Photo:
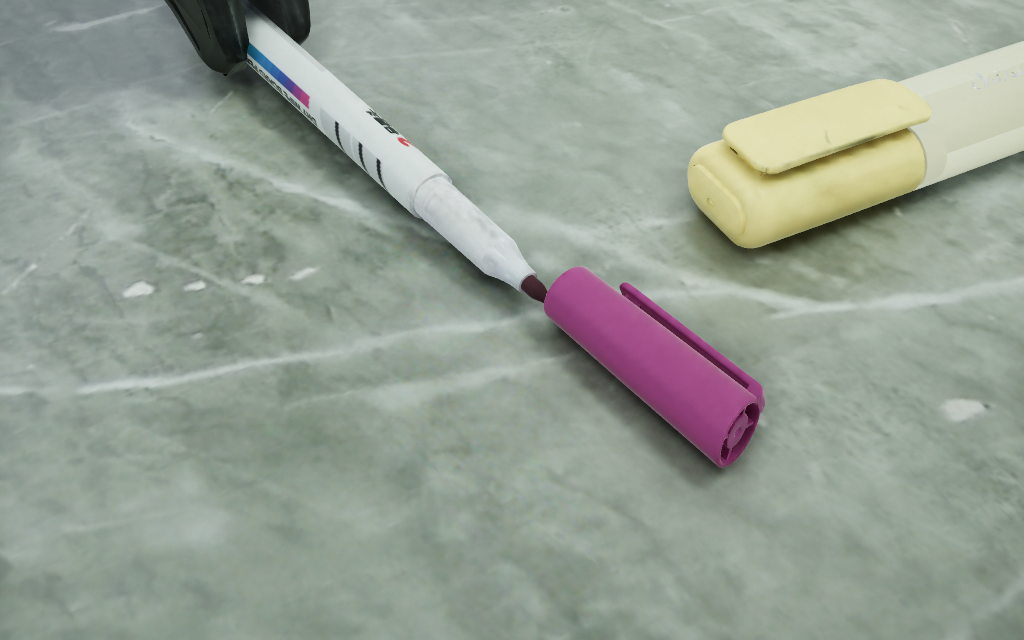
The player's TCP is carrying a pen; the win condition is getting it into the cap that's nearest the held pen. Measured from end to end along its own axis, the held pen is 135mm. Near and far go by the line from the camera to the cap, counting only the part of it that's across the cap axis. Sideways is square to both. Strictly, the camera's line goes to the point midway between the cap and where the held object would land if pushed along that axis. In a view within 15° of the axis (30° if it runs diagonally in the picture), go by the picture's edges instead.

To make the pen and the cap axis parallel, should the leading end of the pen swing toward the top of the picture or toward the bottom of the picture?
Up
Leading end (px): [548, 300]
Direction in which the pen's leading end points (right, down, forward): [0.61, 0.57, -0.54]
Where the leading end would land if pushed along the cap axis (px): [551, 303]
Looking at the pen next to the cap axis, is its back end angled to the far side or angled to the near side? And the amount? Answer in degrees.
1 deg to the near side
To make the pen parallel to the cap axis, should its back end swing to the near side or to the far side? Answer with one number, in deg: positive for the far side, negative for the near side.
1
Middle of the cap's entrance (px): [567, 292]
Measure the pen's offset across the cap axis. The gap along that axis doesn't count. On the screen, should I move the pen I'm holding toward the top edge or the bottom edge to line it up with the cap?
top
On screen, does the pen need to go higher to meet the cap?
Yes
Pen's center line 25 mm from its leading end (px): [463, 224]
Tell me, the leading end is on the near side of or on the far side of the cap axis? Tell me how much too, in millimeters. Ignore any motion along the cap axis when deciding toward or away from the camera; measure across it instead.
1.5 mm to the near side
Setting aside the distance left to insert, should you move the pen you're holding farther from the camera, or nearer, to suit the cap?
Farther
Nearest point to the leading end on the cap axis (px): [564, 289]
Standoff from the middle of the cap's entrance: 0.9 mm
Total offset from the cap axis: 3.5 mm
